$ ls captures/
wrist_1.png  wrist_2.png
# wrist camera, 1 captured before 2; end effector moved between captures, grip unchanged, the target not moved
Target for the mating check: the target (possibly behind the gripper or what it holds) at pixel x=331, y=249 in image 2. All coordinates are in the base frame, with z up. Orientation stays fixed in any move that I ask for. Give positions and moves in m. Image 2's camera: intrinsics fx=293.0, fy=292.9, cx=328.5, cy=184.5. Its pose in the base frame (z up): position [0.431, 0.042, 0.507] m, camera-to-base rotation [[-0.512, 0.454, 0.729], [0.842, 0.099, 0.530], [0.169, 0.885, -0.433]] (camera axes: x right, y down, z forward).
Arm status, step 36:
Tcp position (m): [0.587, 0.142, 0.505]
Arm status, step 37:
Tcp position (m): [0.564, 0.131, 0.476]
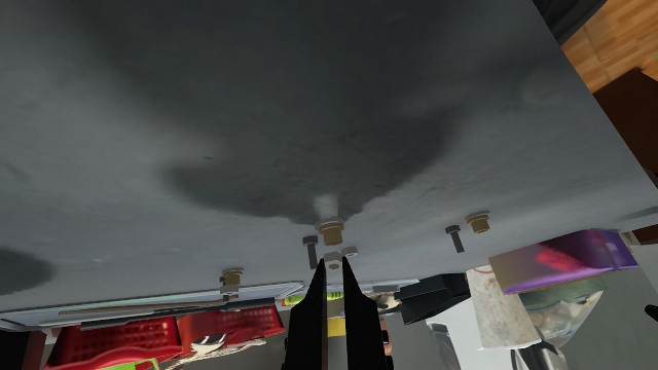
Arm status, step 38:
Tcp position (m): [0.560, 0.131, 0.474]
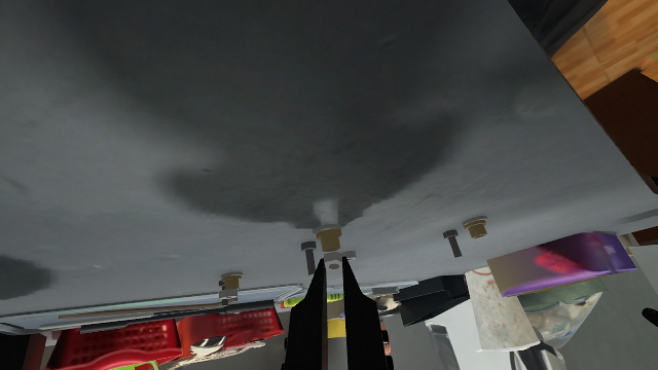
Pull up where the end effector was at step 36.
[0.587, 0.142, 0.505]
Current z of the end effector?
0.474
